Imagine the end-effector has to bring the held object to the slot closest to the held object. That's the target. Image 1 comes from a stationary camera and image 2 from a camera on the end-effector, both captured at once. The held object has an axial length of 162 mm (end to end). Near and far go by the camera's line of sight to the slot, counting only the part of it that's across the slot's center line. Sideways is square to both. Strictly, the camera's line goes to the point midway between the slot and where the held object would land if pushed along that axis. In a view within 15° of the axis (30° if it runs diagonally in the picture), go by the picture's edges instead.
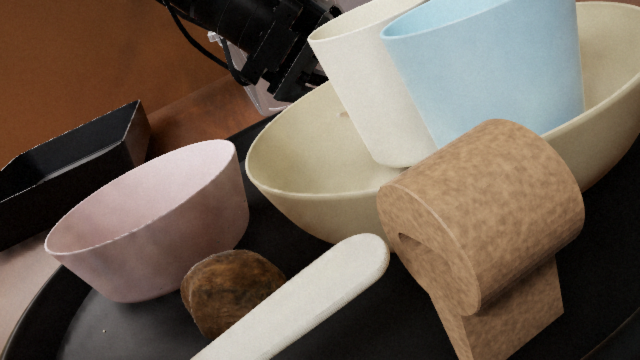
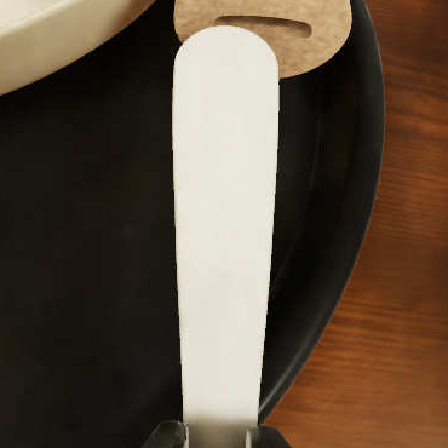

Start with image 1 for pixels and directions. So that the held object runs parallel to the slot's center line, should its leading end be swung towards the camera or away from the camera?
Away

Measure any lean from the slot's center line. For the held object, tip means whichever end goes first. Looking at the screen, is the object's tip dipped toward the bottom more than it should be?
No

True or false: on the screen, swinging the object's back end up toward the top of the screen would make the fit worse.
False

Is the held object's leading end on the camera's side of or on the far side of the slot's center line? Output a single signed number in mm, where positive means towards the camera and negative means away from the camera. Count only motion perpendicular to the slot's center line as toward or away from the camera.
-4.2

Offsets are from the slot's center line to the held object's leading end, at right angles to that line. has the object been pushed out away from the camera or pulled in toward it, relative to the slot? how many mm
pushed out away from the camera, 4.2 mm

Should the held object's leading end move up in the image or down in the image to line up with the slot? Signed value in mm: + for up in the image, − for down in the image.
-9.0

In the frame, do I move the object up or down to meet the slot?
down
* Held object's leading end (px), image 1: (381, 238)
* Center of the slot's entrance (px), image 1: (422, 250)
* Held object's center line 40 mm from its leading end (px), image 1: (267, 331)
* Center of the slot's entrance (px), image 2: (262, 25)
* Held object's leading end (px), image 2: (227, 28)
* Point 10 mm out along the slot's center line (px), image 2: (263, 55)
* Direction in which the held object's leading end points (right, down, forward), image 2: [0.03, -0.98, 0.19]
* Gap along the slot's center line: 6.5 mm
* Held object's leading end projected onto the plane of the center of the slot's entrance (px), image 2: (227, 8)
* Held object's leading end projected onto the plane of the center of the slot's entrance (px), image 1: (399, 226)

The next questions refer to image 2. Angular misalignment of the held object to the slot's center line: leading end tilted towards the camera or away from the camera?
Towards

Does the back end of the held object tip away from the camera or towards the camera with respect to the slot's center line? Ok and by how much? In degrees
Away, 5.9 degrees
